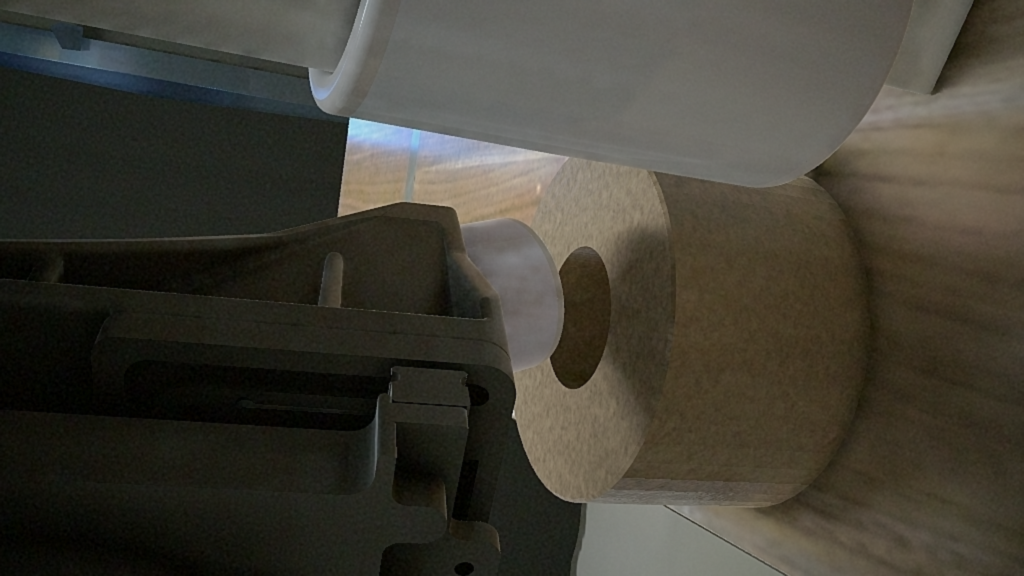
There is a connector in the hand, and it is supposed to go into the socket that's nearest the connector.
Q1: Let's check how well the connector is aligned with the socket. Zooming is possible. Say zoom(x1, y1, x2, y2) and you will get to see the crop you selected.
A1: zoom(420, 160, 710, 450)
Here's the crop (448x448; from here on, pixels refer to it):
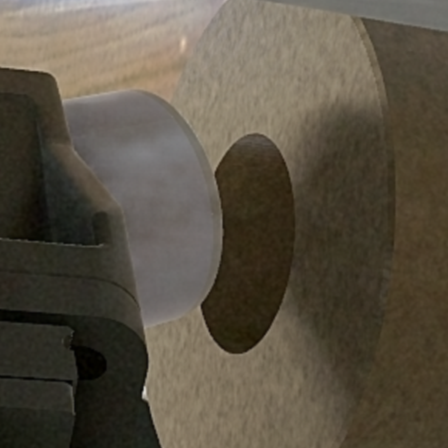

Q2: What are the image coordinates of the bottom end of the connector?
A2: (151,204)

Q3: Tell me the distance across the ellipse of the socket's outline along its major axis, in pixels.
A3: 221 px

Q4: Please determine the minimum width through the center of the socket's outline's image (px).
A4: 96 px

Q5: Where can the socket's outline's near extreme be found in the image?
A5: (293,249)

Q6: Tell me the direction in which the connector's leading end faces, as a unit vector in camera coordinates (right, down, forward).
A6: [0.81, -0.18, 0.56]

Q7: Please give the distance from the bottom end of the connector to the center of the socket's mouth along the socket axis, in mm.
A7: 22.3 mm

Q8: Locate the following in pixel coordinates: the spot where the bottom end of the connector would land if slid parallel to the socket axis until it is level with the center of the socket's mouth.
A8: (289,219)

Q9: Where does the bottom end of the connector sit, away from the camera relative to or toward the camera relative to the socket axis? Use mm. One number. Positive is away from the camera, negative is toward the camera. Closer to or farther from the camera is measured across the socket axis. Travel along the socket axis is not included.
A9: -15.3

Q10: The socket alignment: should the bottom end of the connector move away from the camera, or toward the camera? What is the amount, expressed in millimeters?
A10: away, 15.3 mm

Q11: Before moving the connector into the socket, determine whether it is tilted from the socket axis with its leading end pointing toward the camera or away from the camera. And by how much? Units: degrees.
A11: away, 14°

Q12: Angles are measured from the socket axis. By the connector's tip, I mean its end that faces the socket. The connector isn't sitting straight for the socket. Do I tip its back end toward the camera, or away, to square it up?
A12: Away

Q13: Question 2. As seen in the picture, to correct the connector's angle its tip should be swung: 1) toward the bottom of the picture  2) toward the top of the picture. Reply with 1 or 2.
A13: 1

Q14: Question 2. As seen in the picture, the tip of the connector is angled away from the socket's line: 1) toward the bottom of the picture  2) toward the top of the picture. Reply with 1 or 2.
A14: 2

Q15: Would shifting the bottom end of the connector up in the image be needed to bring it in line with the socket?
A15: no

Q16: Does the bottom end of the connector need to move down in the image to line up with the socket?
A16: yes
